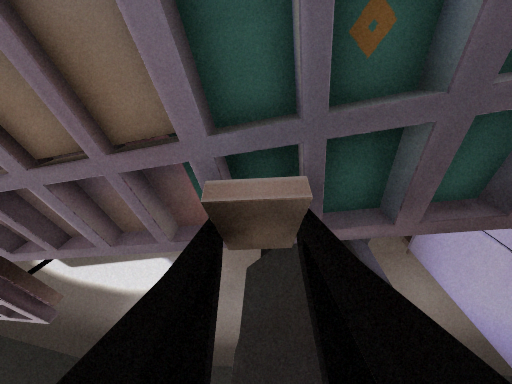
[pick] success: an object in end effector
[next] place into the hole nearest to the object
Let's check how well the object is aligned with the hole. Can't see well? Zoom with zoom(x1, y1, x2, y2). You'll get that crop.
zoom(100, 90, 290, 280)
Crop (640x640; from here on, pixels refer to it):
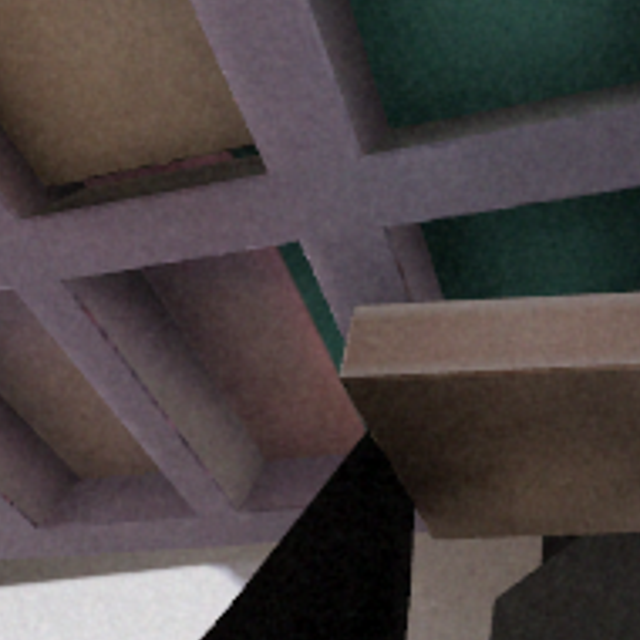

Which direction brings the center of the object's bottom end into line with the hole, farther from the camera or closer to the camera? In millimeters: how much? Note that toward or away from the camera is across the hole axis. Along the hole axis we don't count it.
0 mm

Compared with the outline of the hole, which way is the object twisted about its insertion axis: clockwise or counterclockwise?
It's twisted clockwise.

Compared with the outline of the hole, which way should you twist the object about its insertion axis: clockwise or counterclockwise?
Twist it counterclockwise.

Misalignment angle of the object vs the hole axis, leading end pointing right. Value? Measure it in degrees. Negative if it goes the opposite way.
-4.5

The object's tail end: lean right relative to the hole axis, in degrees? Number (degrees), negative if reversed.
4.5

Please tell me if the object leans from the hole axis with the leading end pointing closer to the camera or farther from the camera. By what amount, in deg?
Closer, 18.4°

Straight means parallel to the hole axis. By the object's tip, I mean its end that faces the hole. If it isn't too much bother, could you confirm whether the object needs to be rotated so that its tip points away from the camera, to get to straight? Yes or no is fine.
Yes

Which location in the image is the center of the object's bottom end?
[532, 413]

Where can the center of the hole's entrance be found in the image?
[560, 369]

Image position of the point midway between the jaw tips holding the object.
[532, 429]

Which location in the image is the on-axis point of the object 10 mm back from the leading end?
[534, 477]

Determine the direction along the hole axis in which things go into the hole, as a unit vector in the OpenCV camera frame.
[0.06, -0.58, 0.82]

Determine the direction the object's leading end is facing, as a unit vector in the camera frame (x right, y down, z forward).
[-0.02, -0.80, 0.59]

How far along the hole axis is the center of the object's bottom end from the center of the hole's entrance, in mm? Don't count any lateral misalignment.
11 mm

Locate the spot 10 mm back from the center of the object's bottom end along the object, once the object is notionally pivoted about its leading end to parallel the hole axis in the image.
[529, 464]

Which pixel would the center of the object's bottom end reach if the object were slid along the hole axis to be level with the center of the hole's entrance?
[535, 368]

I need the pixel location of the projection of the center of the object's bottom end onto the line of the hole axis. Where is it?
[559, 414]
